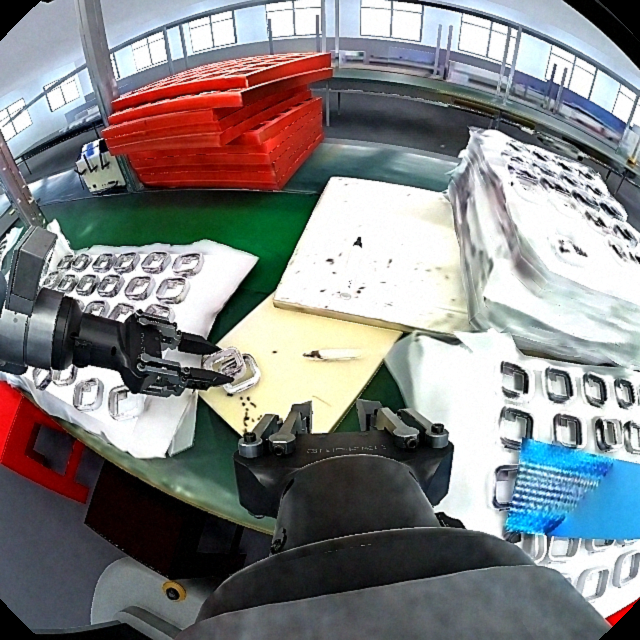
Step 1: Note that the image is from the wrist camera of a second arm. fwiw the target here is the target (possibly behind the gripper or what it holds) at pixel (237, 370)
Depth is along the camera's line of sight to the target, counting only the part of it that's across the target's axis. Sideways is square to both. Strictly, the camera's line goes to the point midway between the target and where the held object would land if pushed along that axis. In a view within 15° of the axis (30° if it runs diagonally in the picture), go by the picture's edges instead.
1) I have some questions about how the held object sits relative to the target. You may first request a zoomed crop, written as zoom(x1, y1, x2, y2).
zoom(190, 320, 300, 430)
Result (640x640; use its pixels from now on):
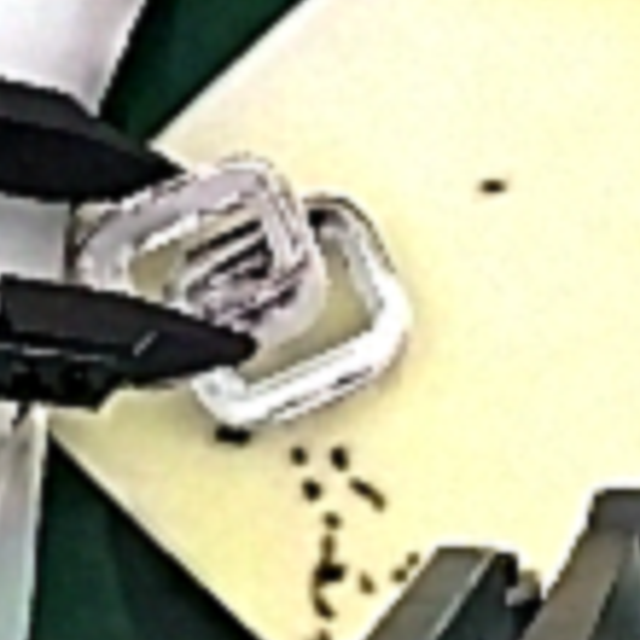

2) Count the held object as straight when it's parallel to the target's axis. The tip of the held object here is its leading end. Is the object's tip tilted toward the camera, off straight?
Yes.
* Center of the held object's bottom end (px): (207, 284)
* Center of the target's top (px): (278, 294)
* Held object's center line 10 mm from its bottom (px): (190, 258)
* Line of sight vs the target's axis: 30 degrees
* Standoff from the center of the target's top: 10.0 mm
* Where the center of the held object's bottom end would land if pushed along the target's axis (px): (220, 305)
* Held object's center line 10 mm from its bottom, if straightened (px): (192, 262)
